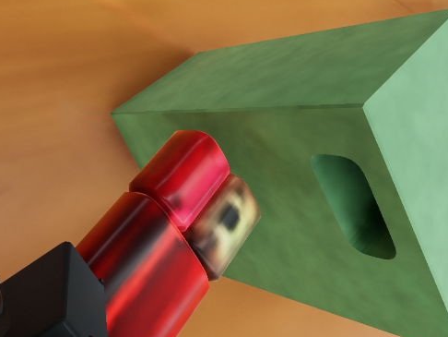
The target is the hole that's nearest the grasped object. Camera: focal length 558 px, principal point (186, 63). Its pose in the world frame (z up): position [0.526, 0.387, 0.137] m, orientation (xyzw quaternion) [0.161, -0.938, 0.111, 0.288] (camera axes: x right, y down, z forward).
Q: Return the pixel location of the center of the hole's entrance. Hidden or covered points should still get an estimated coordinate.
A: (353, 207)

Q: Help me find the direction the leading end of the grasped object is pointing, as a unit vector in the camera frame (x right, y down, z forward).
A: [0.57, -0.57, 0.59]

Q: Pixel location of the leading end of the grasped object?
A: (222, 169)

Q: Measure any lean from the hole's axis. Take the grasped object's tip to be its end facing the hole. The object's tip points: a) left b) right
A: a

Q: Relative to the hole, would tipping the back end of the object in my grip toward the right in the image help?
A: No

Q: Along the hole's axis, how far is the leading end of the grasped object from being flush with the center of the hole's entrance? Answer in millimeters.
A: 11.6 mm

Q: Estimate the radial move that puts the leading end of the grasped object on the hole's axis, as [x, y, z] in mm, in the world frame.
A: [-11.7, 9.8, 13.9]

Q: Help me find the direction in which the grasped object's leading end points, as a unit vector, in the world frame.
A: [-0.53, -0.84, -0.09]

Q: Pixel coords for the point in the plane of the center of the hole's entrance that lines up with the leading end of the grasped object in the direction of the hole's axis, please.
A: (262, 134)
